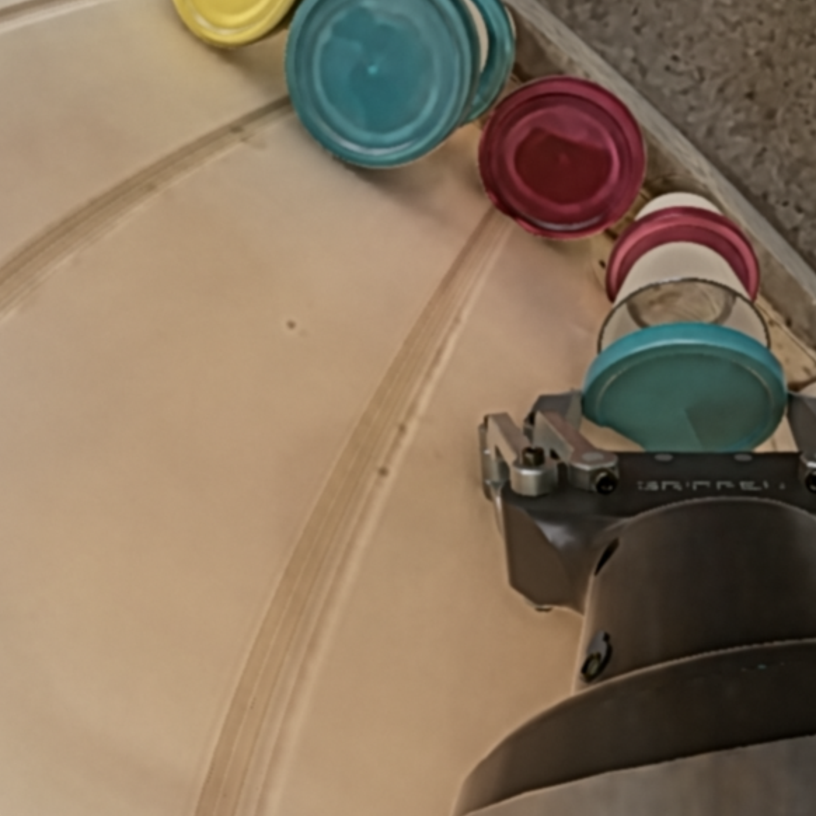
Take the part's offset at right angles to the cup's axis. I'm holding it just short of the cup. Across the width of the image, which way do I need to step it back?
To the right.

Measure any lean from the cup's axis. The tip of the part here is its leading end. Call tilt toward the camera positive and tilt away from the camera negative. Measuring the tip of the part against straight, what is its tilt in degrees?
+9°
